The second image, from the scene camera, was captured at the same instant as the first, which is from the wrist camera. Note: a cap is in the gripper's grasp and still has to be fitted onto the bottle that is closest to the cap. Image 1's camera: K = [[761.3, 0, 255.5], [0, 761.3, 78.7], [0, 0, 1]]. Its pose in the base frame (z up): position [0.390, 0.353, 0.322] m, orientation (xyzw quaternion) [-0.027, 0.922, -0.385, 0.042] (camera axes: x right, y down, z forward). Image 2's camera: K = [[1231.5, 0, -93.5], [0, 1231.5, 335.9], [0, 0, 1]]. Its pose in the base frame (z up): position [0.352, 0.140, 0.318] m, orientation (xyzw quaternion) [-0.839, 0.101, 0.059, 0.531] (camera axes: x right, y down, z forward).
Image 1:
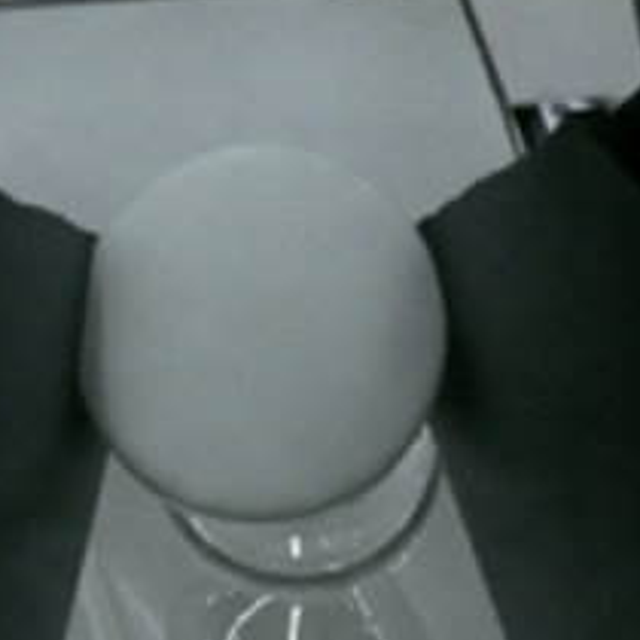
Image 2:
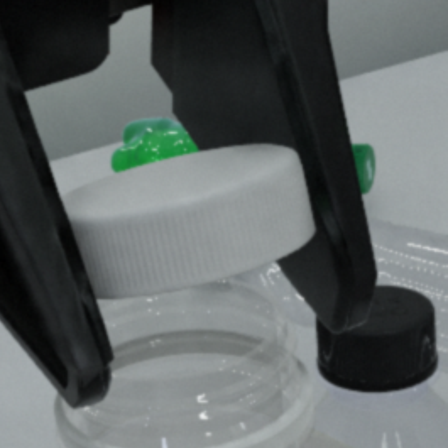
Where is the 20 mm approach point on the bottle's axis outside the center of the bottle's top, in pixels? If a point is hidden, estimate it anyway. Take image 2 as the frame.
[155, 206]
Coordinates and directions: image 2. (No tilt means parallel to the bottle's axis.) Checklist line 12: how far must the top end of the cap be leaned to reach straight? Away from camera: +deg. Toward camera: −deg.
-10.7°
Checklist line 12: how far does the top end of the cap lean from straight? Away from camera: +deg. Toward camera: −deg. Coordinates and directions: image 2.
10.7°
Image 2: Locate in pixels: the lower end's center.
[183, 256]
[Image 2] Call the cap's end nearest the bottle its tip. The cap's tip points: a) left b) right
b
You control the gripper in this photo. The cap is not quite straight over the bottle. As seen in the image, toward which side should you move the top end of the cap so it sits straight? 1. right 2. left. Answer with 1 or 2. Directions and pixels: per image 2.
1
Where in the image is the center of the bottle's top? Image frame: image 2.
[170, 324]
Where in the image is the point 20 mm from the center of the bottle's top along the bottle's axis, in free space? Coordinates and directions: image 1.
[289, 294]
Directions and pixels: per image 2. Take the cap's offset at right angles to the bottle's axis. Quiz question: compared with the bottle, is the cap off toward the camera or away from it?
Away from it
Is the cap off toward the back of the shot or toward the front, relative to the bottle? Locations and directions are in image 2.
Toward the back
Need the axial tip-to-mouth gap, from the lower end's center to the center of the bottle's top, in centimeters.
1.1 cm
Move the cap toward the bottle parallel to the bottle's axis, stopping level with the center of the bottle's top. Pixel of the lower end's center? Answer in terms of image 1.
[265, 377]
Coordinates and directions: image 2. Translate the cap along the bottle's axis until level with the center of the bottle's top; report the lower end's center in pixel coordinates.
[191, 318]
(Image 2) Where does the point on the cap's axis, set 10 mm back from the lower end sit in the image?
[169, 193]
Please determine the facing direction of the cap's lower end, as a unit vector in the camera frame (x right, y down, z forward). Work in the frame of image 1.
[0.02, 0.55, 0.83]
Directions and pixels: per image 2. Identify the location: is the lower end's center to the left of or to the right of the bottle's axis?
right
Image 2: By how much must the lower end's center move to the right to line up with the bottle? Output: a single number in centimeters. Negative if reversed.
-0.3
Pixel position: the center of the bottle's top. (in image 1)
[293, 376]
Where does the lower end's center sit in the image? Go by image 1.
[260, 337]
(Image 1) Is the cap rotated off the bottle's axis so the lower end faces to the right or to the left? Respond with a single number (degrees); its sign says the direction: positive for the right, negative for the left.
-1.1
